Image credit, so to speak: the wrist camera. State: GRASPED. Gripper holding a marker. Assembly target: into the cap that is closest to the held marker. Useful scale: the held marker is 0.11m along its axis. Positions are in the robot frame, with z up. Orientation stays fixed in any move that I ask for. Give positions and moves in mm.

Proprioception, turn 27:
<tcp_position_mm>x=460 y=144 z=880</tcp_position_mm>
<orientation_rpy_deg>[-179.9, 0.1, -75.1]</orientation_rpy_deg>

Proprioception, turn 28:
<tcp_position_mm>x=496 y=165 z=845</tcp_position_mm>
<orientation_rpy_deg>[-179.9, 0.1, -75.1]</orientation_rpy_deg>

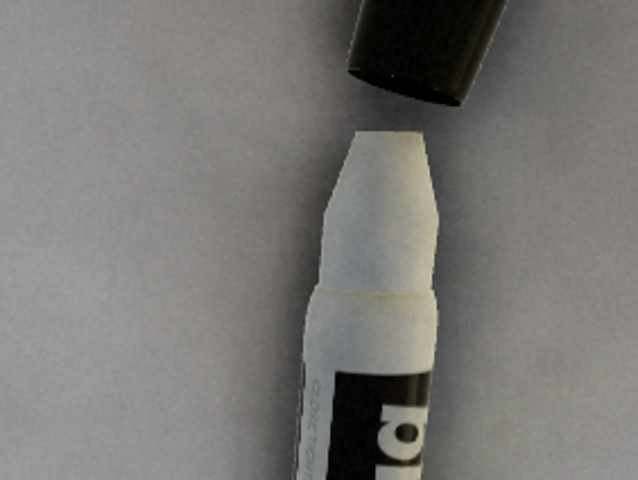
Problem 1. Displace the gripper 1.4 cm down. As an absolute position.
x=496 y=165 z=831
